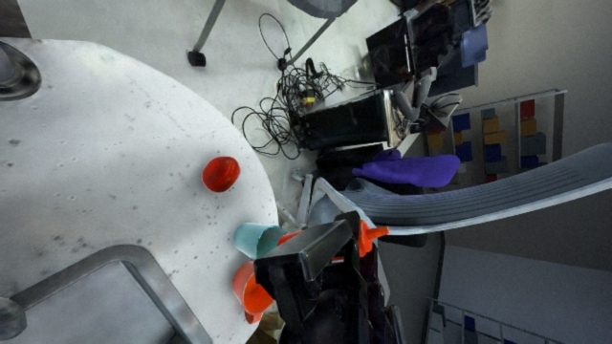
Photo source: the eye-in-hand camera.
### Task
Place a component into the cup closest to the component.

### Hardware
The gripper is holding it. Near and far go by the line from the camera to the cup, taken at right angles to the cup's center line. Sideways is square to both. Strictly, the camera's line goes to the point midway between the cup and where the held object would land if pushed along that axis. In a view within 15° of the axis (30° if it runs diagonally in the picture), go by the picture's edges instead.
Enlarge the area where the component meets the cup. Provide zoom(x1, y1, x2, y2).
zoom(220, 134, 430, 344)
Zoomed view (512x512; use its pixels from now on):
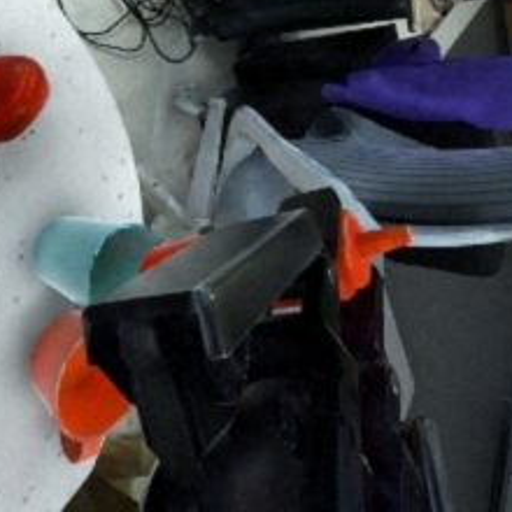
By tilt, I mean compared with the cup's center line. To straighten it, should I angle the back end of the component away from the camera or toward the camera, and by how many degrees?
Toward the camera, 3 degrees
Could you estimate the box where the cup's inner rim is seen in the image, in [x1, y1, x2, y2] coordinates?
[88, 226, 163, 323]
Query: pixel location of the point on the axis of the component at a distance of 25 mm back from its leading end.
(206, 280)
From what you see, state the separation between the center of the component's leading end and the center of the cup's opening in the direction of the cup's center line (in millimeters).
24.4
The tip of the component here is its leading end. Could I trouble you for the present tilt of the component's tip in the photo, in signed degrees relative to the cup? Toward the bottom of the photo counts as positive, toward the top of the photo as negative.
+18°
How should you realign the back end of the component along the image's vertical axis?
Tilt it down
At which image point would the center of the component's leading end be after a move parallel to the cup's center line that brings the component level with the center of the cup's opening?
(129, 274)
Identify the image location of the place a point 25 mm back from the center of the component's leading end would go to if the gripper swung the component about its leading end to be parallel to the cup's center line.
(201, 299)
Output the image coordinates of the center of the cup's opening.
(129, 273)
